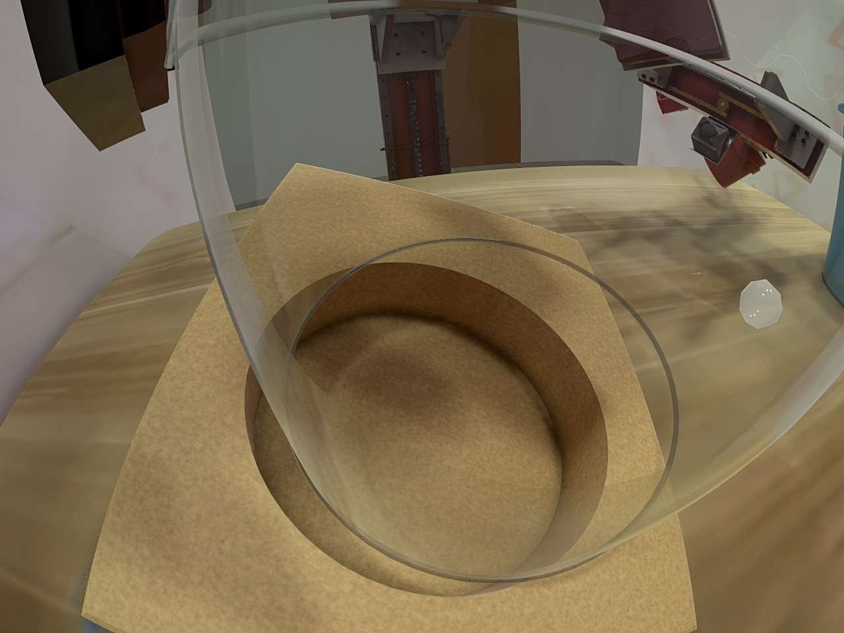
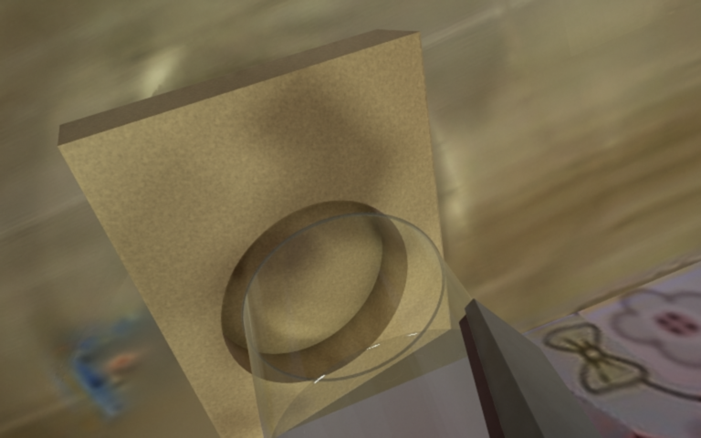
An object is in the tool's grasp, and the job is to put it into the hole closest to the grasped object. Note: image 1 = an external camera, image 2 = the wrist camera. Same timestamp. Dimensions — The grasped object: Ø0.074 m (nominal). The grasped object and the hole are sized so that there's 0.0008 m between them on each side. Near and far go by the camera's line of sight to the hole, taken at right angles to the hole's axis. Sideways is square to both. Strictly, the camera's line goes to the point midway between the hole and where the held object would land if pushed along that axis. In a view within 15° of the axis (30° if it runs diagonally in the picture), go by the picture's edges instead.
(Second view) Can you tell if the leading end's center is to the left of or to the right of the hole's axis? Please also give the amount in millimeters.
4.6 mm right

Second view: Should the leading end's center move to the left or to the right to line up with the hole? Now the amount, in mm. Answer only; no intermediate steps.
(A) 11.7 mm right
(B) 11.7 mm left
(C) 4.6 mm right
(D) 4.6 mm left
D

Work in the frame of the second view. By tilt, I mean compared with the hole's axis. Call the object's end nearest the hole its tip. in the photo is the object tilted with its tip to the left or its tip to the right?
right

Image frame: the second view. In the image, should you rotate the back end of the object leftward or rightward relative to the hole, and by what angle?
Rightward, 14°

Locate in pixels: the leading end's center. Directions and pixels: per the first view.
x=494, y=363

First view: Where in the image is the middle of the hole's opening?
x=449, y=391

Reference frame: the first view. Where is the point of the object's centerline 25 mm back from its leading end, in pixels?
x=526, y=248

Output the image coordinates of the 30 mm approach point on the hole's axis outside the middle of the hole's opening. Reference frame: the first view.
x=520, y=275

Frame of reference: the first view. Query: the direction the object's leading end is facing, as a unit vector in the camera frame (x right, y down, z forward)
[-0.03, 0.68, 0.73]

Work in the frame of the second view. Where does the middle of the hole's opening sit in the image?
x=324, y=296

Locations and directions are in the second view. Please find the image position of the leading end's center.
x=348, y=304

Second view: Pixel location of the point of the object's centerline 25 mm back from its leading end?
x=370, y=355

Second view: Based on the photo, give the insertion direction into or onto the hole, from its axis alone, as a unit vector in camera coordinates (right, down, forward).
[-0.49, -0.36, 0.79]

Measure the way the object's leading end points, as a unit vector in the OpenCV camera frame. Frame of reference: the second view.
[-0.27, -0.47, 0.84]

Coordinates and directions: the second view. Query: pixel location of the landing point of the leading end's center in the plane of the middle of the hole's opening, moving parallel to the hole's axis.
x=335, y=290

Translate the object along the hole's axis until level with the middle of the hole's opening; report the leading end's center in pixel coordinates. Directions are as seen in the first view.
x=472, y=393

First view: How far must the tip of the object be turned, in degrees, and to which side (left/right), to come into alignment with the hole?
12 degrees, left

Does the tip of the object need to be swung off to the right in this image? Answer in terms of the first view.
No.
